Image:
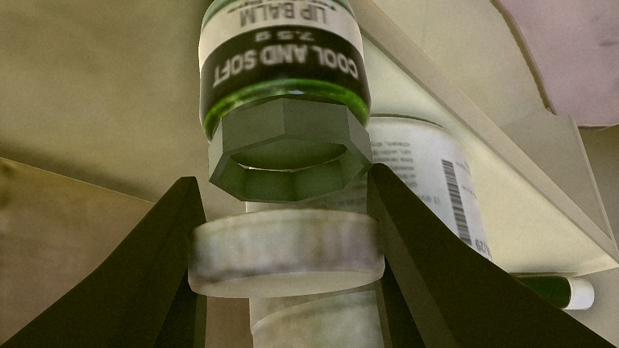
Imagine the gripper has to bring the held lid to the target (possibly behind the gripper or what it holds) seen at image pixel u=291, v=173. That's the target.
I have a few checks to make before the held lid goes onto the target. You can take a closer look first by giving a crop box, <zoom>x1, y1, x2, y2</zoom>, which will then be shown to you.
<zoom>130, 48, 430, 348</zoom>
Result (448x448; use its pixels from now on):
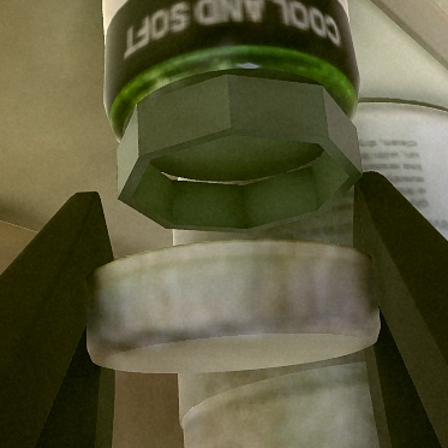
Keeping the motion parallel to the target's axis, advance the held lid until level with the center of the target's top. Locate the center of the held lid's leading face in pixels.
(225, 209)
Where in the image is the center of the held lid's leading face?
(230, 274)
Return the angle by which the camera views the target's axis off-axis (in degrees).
65°
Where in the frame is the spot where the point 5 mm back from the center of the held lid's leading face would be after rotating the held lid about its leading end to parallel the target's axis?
(233, 316)
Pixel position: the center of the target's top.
(240, 187)
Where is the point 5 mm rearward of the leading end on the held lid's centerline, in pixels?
(233, 318)
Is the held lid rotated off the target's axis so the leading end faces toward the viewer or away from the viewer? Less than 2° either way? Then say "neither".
Toward
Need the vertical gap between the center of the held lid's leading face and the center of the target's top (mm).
8.1 mm
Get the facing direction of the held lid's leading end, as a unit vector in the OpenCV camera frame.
[-0.08, -0.95, 0.30]
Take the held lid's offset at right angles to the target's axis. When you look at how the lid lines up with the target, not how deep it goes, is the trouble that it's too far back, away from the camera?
Yes
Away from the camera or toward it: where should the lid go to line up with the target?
Toward it
